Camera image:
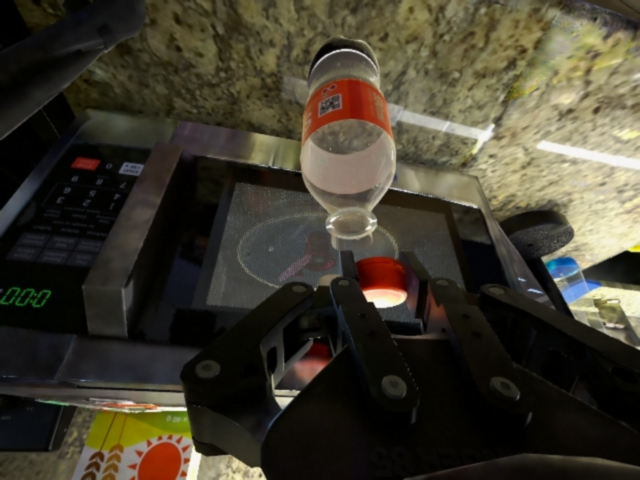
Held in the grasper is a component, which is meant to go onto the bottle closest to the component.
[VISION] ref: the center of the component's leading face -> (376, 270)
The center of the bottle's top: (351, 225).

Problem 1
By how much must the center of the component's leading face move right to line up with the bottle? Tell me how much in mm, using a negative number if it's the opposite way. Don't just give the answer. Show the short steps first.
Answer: Leading end at (376, 270), bottle at (351, 225)
Gap along the axis ≈ 35.9 mm
Pushed straight on, it lands at (371, 218)
Its miss has a component of 20.8 px right
Scale that way ≈ 1.6 px/mm
Offset = 20.8 / 1.6 = 13.0 mm
Answer: -13.0
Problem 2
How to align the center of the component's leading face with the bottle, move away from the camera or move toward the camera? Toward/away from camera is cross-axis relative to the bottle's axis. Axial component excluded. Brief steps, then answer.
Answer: Leading end at (376, 270), bottle at (351, 225)
Gap along the axis ≈ 35.9 mm
Pushed straight on, it lands at (371, 218)
Its miss has a component of 5.5 px toward the camera
Scale that way ≈ 0.95 px/mm
Offset = 5.5 / 0.95 = 5.8 mm
Answer: Away
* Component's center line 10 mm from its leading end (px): (378, 286)
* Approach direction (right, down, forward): [0.02, -0.83, 0.55]
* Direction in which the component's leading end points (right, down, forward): [0.03, -0.84, 0.54]
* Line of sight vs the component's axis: 63 deg
